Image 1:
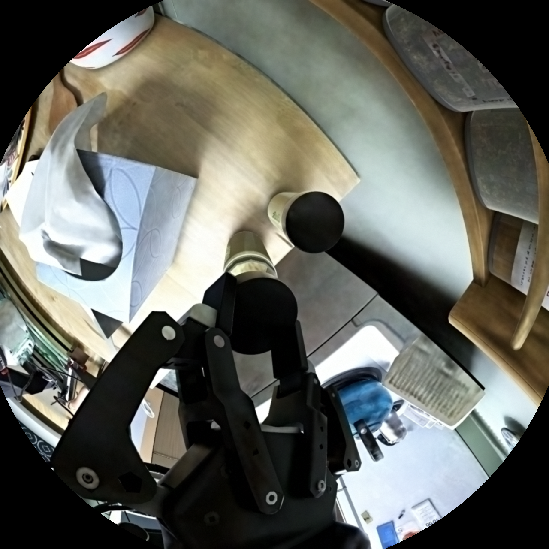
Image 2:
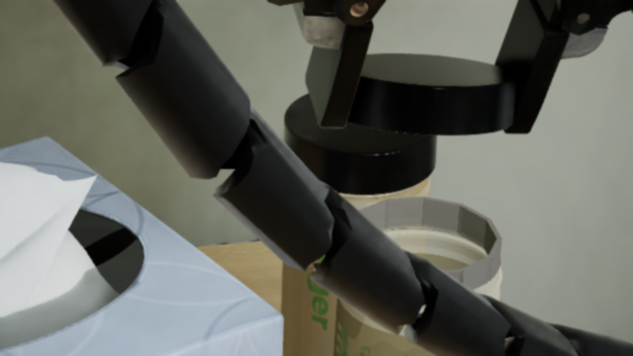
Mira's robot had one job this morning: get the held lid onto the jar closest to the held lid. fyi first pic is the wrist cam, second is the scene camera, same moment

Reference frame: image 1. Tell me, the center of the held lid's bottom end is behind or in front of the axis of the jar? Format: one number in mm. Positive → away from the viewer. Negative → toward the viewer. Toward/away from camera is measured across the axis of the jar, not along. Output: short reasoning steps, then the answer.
Image 1: leading end at (252, 310), jar at (251, 286)
Image 2: leading end at (421, 116), jar at (423, 234)
Let g be the gap along the axis, d the offset away from image 1's camera, and s the offset to the right in image 1
s ≈ -1.7 mm
In image 1 it looks 14.6 mm out along the axis: 0.44 g + 0.9 d + 0.01 s = 14.6
In image 2 it looks 32.5 mm out along the axis: 0.87 g - 0.17 d + 0.47 s = 32.5
Solving: g = 37.8 mm, d = -2.3 mm
Answer: -2.3
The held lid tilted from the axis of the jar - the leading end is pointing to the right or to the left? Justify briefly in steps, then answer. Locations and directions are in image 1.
Leading end at (252, 310)
10 mm back along its center line: (258, 317)
If it were straight, that would be at (254, 319)
The difference has a component of 4.3 px to the right
At about 1.73 px/mm, that's 4.3 / 1.73 = 2.5 mm
Its rear end leans asin(2.5 / 10) = 14° that way, so its leading end points to the left
Answer: left
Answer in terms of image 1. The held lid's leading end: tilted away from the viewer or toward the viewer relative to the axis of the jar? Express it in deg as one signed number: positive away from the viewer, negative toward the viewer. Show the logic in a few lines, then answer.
Leading end at (252, 310)
10 mm back along its center line: (258, 317)
If it were straight, that would be at (254, 319)
The difference has a component of 1.2 px toward the viewer
At about 1.4 px/mm, that's 1.2 / 1.4 = 0.9 mm
Its rear end leans asin(0.9 / 10) = 5° that way, so its leading end points away from the viewer
Answer: 5
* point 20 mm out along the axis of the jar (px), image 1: (253, 299)
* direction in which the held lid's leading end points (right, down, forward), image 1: [-0.41, -0.26, 0.88]
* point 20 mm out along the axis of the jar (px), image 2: (427, 172)
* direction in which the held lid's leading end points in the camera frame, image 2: [-0.06, 0.97, 0.23]
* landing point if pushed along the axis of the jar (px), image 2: (413, 234)
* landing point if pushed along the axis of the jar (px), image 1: (248, 284)
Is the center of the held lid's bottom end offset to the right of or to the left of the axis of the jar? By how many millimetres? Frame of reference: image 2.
left, 2.9 mm
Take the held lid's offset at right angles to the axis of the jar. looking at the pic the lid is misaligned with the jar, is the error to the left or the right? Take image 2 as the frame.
to the left
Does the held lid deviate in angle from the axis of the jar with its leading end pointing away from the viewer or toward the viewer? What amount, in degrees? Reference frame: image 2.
toward, 15 degrees
